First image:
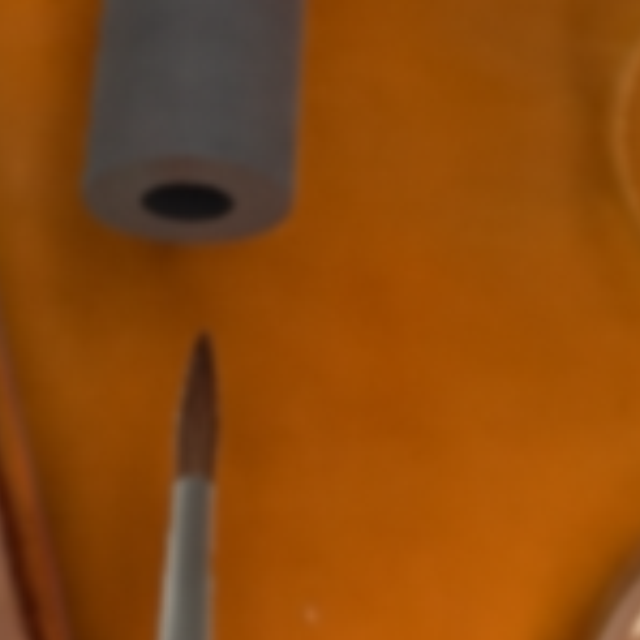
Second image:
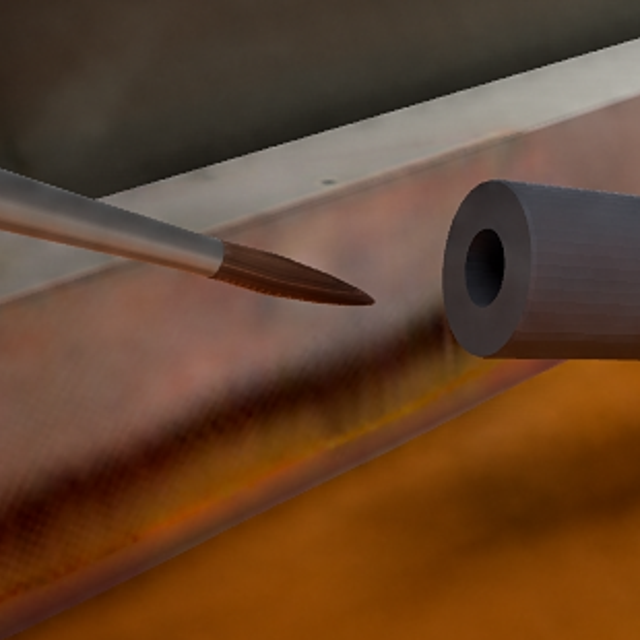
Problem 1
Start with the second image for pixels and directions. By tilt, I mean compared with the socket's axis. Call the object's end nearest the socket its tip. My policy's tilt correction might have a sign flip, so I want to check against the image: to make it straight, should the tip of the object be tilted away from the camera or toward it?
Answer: The tip should be tilted toward the camera.
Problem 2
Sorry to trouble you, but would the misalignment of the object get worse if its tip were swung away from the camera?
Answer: Yes
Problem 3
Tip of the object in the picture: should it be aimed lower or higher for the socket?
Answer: higher
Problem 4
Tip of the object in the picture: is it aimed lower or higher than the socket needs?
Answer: lower
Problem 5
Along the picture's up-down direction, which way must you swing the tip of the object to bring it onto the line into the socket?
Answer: Upward
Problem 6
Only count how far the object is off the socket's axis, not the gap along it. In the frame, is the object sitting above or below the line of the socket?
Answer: Below
